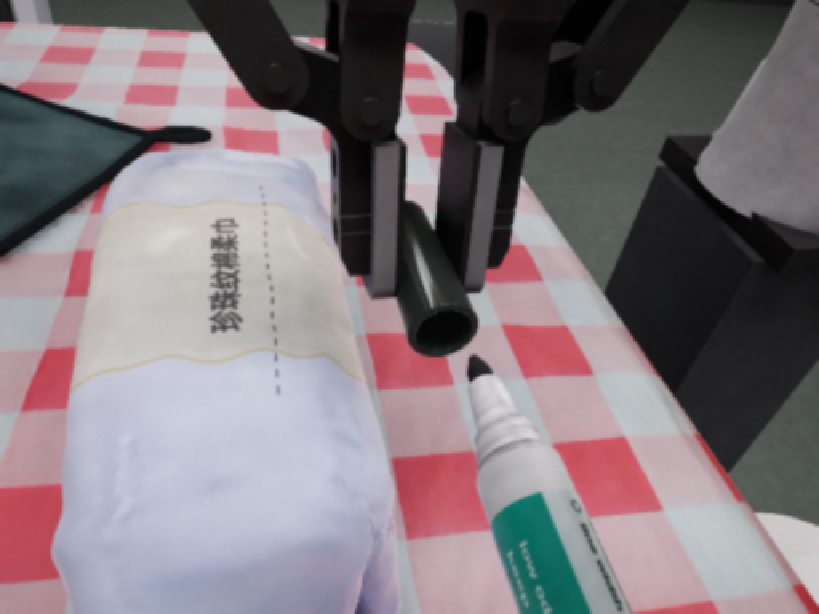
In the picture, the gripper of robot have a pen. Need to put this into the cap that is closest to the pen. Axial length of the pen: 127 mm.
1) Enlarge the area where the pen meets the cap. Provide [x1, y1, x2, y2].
[320, 260, 590, 530]
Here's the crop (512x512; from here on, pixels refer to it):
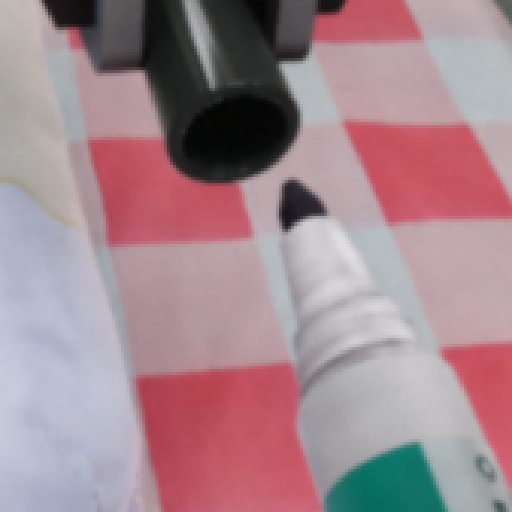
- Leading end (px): [289, 183]
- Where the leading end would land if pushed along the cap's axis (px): [261, 113]
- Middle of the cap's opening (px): [234, 136]
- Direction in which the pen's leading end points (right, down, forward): [-0.23, -0.69, 0.68]
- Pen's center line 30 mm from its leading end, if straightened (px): [388, 422]
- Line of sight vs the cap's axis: 48°
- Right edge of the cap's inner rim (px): [285, 115]
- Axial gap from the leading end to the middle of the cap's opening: 0.011 m

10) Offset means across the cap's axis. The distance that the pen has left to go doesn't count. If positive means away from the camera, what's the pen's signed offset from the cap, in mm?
-2 mm

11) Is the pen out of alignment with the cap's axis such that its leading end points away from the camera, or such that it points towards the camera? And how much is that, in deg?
Towards, 2°

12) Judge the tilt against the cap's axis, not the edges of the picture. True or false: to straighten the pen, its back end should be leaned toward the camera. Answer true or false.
true
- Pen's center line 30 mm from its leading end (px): [386, 429]
